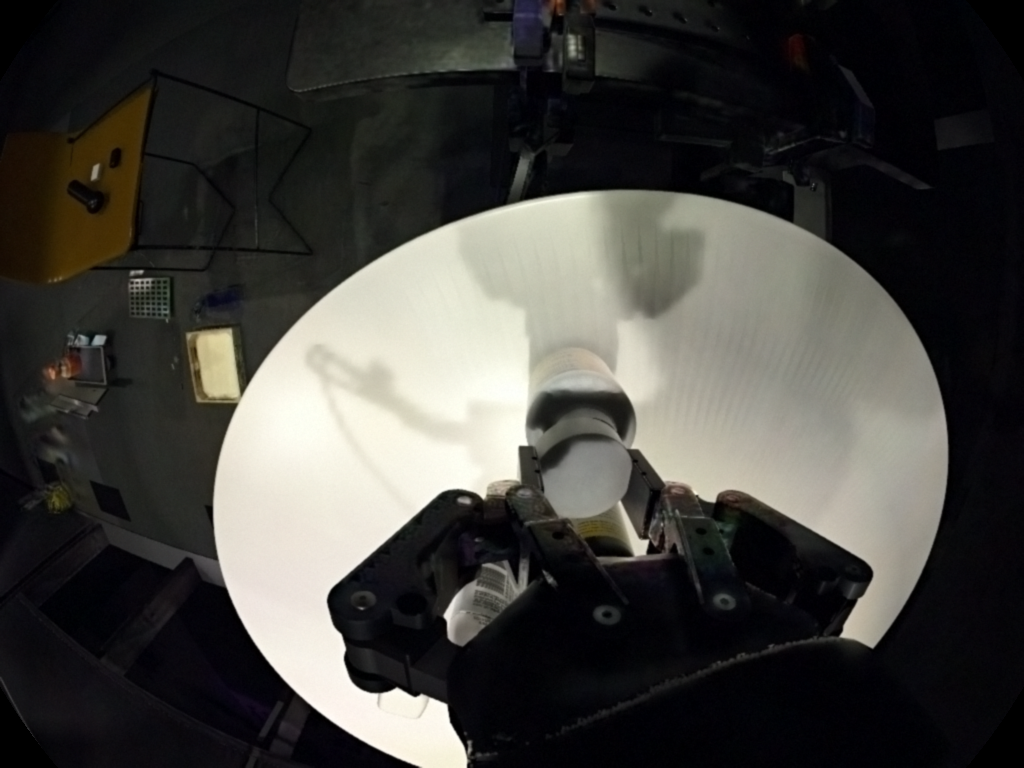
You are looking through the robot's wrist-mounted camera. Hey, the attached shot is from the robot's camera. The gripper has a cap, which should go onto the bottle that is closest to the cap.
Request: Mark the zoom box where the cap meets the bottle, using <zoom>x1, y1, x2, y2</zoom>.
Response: <zoom>460, 320, 650, 510</zoom>
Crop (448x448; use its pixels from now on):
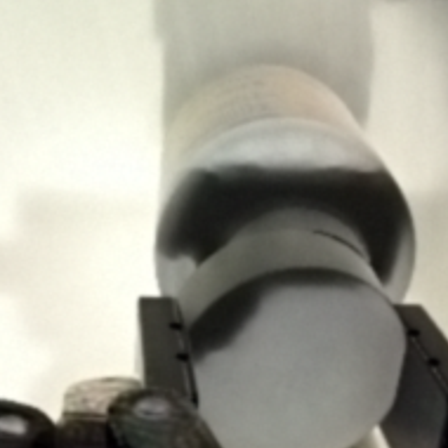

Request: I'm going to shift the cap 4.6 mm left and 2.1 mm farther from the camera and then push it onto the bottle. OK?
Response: Not yet. That move goes the wrong way. Swing the cap's rear end 4 degrees left and 4 degrees closer to the camera, pivoting on its leading end. Shift the cap 4.6 mm right and 2.1 mm farther from the camera. Then push it straight on.
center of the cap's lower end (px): (278, 331)
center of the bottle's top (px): (299, 306)
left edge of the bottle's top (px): (218, 325)
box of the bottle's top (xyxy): [217, 230, 379, 378]
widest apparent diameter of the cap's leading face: 222 px
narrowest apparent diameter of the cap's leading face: 187 px
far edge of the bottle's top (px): (314, 376)
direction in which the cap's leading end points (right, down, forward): [-0.03, -0.33, 0.94]
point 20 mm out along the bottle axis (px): (311, 357)
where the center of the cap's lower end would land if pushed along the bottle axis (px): (273, 302)
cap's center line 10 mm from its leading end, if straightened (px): (284, 358)
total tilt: 6 degrees
